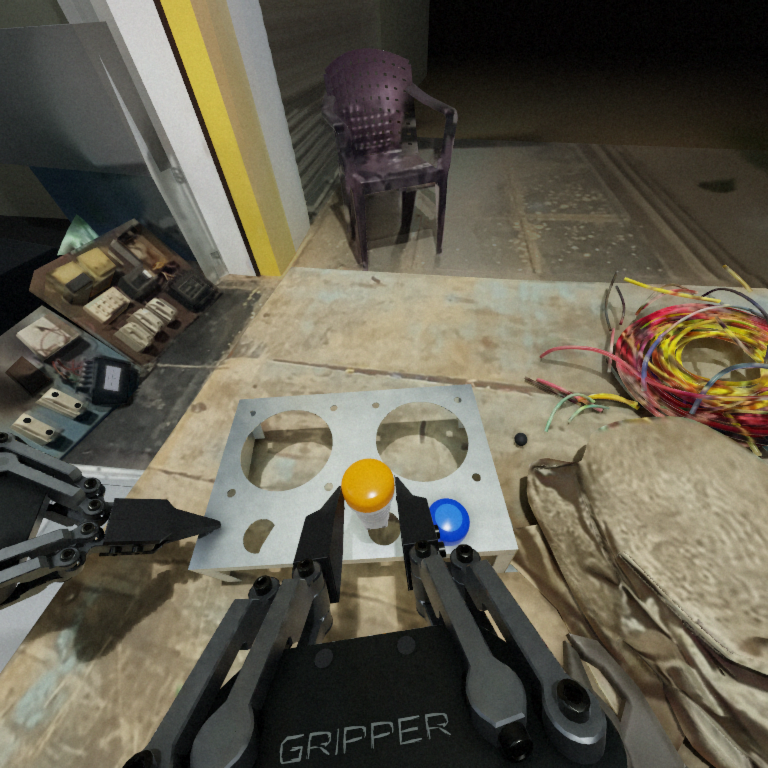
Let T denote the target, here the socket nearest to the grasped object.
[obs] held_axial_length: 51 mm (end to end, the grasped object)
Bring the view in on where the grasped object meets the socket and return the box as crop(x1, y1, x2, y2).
crop(310, 460, 430, 580)
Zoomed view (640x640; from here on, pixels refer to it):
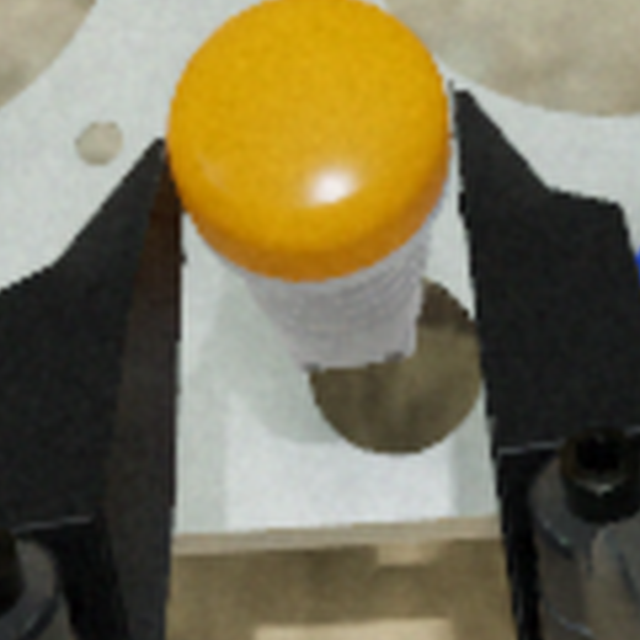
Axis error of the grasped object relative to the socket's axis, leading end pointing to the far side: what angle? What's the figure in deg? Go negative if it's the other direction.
-5
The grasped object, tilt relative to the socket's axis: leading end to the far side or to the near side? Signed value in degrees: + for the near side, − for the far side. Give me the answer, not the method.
5
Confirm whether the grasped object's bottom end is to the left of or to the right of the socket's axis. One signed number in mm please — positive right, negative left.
-4.3
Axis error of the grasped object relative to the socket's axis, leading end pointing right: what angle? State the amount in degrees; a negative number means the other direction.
1
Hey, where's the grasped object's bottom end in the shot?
(351, 321)
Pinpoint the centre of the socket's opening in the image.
(395, 361)
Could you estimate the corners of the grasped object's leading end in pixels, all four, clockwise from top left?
(289, 279), (407, 265), (416, 364), (293, 378)
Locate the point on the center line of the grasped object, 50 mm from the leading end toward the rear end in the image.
(302, 97)
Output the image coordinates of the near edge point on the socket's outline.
(412, 455)
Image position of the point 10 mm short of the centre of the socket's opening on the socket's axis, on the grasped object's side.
(391, 334)
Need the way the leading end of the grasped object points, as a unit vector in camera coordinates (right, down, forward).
[0.08, 0.71, 0.70]
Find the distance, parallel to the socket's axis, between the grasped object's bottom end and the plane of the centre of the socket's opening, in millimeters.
18.3 mm
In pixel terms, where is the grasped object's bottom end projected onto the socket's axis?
(388, 310)
